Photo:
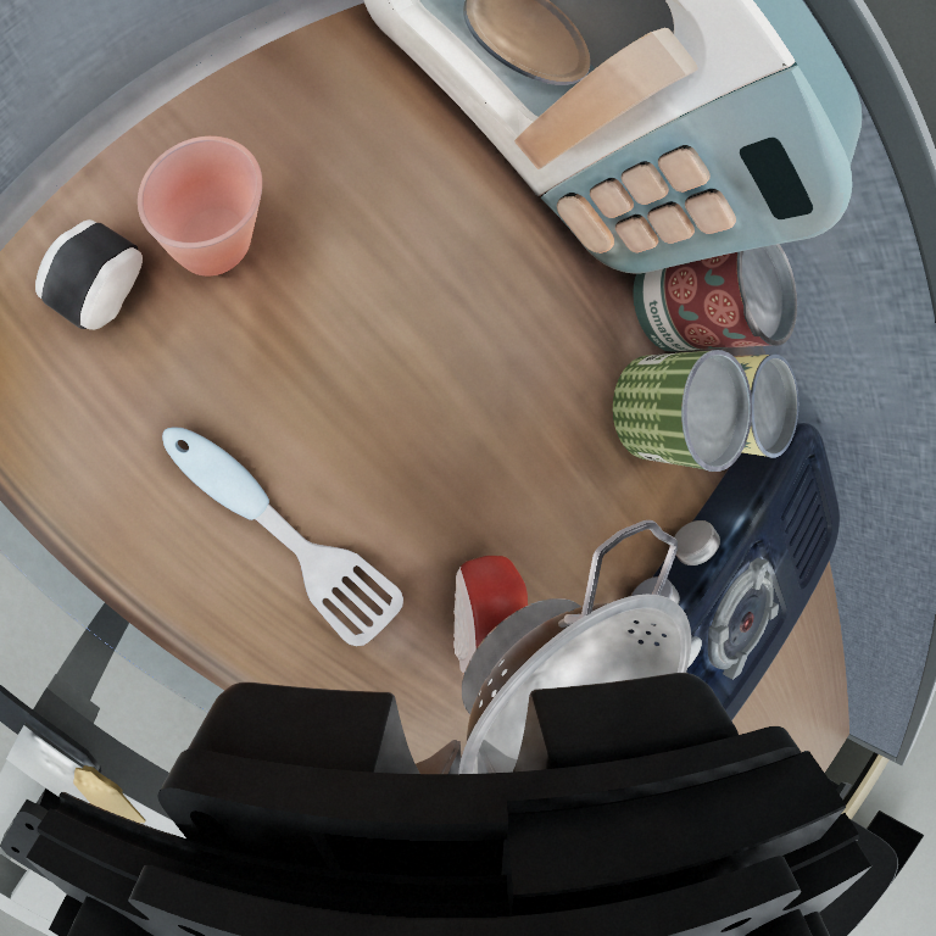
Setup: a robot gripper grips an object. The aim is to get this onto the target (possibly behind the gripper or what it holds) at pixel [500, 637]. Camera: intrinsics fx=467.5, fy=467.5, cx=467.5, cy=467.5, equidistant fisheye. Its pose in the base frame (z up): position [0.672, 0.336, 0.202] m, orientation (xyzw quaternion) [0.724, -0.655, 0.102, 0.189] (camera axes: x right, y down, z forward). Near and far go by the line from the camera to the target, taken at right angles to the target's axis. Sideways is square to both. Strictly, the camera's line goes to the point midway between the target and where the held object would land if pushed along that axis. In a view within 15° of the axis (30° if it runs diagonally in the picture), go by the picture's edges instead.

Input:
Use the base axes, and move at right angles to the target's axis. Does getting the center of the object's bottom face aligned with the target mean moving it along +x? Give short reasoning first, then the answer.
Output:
Move right ≈ -0.1 mm, along [0.73, -0.68, 0.00]
Move to the far side ≈ 2.8 mm, along [-0.68, -0.73, 0.00]
x: -0.1 × 0.73 + 2.8 × -0.68 = -2.0 mm
Answer: no
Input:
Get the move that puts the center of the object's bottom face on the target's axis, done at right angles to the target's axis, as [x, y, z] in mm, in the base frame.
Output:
[-2.0, -1.9, 0.0]
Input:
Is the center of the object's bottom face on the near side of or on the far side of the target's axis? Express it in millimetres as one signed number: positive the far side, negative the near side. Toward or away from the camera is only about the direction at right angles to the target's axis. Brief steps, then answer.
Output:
Leading end at [530, 665], target at [500, 637]
Gap along the axis ≈ 29.0 mm
Pushed straight on, it lands at [497, 633]
Its miss has a component of 4.8 px to the near side
Scale that way ≈ 1.74 px/mm
Offset = 4.8 / 1.74 = 2.8 mm
Answer: -2.8
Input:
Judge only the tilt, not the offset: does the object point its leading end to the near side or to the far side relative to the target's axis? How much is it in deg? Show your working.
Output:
Leading end at [530, 665]
10 mm back along its center line: [545, 679]
If it were straight, that would be at [544, 677]
The difference has a component of 2.2 px to the far side
At about 1.78 px/mm, that's 2.2 / 1.78 = 1.2 mm
Its rear end leans asin(1.2 / 10) = 7° that way, so its leading end points to the near side
Answer: near side, 7°
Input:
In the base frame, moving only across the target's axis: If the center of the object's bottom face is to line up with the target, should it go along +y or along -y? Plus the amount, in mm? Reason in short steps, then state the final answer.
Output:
Move right ≈ -0.1 mm, along [0.73, -0.68, 0.00]
Move to the far side ≈ 2.8 mm, along [-0.68, -0.73, 0.00]
y: -0.1 × -0.68 + 2.8 × -0.73 = -2.0 mm
Answer: -y, 2.0 mm
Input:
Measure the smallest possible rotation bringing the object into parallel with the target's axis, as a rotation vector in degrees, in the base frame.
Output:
[-4, 5, 0]
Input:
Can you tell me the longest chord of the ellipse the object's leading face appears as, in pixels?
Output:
154 px
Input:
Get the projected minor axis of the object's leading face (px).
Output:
95 px
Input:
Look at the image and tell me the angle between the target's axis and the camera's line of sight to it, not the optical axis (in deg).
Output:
40°
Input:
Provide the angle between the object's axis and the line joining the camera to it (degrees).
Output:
52°
